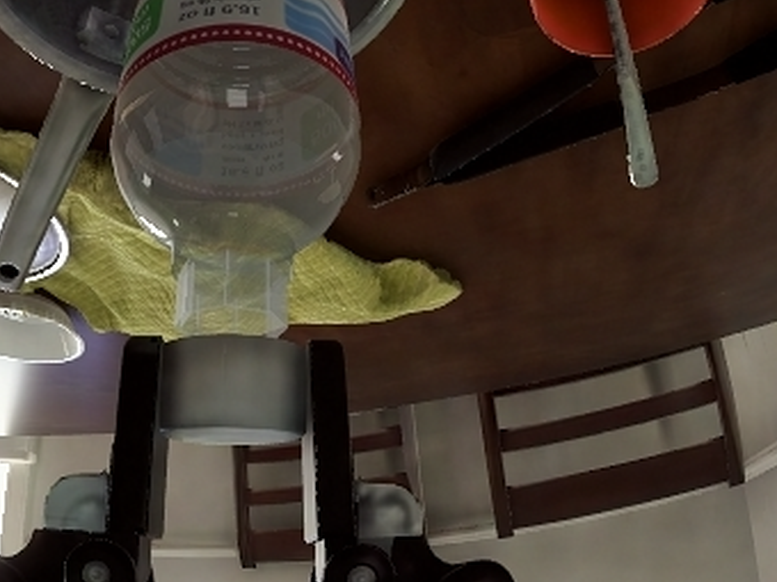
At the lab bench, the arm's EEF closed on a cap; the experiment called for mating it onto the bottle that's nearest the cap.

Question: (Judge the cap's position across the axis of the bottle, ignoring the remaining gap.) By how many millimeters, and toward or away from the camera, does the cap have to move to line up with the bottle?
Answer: 9.0 mm away from the camera.

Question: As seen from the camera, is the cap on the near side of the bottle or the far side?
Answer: near

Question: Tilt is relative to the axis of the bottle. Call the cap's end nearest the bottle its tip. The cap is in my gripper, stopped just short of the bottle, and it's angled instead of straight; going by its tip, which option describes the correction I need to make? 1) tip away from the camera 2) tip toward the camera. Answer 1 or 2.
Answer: 1
